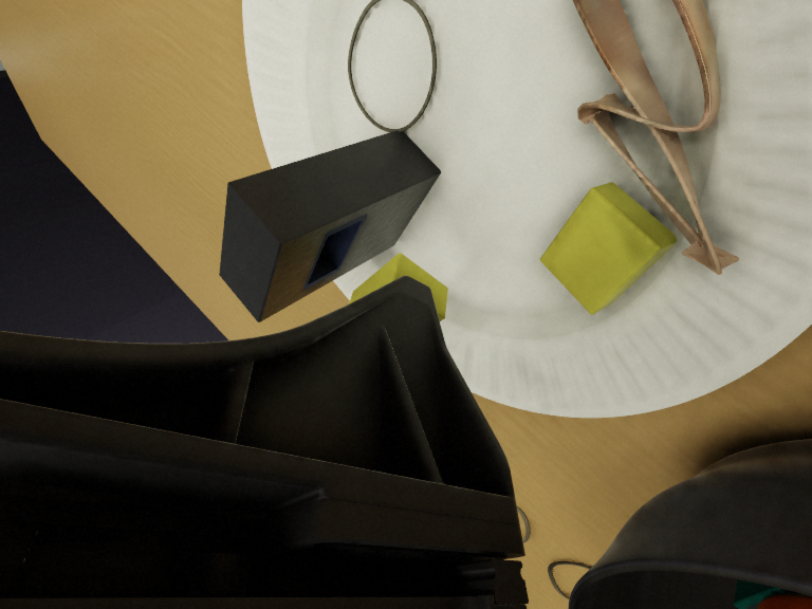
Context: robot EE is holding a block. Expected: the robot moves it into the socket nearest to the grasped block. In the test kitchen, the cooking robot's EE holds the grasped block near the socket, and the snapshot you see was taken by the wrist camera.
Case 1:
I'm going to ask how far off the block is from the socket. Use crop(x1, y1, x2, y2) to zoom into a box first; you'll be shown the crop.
crop(250, 140, 450, 340)
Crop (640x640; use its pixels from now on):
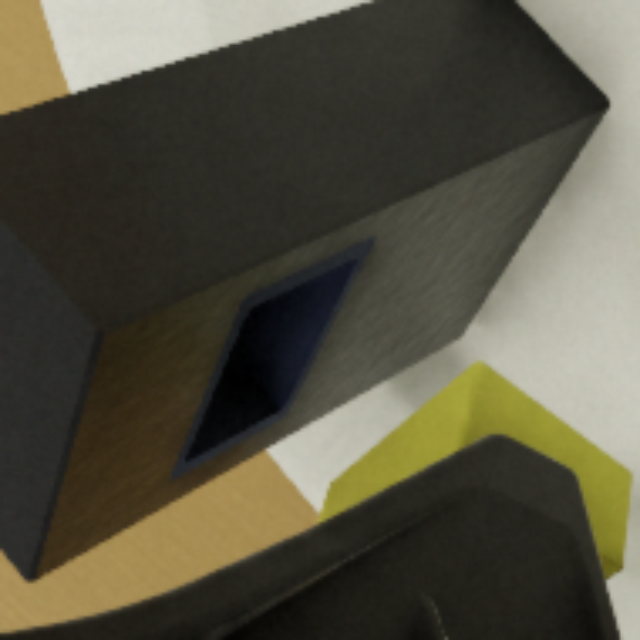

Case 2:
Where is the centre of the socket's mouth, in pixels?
(267, 365)

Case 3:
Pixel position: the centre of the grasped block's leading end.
(386, 468)

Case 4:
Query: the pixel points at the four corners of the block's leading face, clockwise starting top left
(327, 481), (479, 354), (456, 453), (297, 576)

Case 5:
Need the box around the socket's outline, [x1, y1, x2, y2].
[183, 256, 359, 464]

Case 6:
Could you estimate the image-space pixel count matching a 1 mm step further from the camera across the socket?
2.7

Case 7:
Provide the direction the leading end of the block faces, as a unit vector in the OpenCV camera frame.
[-0.76, -0.51, -0.41]

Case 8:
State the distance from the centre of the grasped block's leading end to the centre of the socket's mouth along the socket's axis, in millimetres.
19 mm

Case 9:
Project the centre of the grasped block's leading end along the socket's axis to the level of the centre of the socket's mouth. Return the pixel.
(280, 348)

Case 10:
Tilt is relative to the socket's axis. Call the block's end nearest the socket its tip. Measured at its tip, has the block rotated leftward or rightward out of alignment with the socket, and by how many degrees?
Leftward, 14°

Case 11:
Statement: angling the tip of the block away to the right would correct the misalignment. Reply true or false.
true

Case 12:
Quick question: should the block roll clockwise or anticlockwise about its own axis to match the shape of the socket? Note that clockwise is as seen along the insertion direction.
Anticlockwise

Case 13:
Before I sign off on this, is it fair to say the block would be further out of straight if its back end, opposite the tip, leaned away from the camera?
Yes

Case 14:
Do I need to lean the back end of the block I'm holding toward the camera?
Yes.
